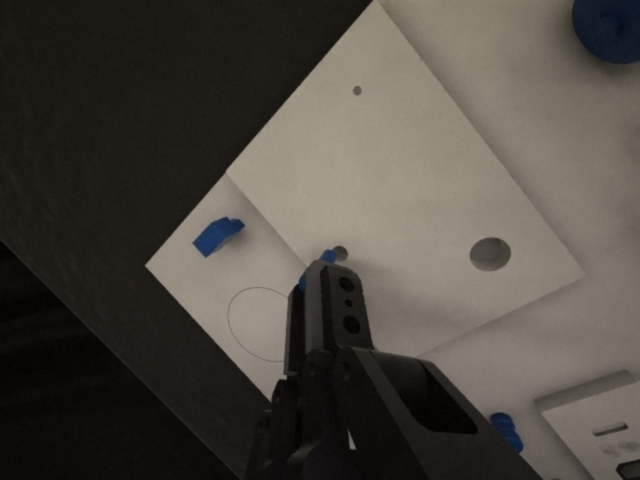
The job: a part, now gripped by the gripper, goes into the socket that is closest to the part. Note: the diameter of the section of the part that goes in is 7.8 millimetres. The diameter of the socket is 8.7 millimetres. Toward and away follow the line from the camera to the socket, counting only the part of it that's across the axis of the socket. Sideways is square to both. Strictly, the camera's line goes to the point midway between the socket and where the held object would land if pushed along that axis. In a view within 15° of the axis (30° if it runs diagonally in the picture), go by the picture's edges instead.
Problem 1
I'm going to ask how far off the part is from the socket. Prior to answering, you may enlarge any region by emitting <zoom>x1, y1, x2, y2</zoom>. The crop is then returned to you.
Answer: <zoom>280, 200, 380, 300</zoom>
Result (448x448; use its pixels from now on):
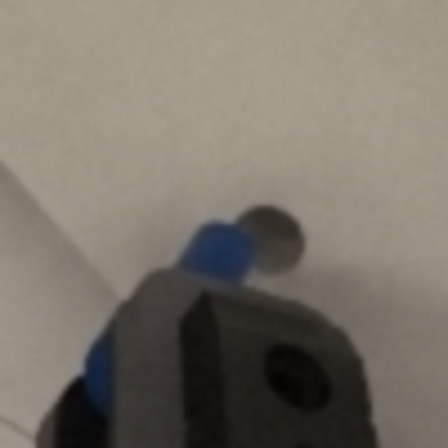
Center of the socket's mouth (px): (267, 241)
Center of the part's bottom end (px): (224, 249)
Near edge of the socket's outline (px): (284, 212)
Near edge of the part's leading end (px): (237, 224)
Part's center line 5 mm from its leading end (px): (210, 271)
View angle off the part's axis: 36°
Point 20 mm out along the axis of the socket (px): (231, 308)
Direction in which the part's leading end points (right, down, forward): [0.33, -0.45, 0.83]
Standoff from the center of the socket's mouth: 9.1 mm
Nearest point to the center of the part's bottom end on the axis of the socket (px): (252, 269)
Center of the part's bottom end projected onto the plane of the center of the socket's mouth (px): (240, 222)
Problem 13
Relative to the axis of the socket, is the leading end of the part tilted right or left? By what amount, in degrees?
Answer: 0°
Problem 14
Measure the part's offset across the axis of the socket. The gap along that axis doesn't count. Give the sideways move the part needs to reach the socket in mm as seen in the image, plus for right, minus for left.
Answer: +3.9 mm
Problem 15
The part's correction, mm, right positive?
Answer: 3.9 mm
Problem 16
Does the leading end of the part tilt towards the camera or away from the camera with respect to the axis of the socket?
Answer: Towards
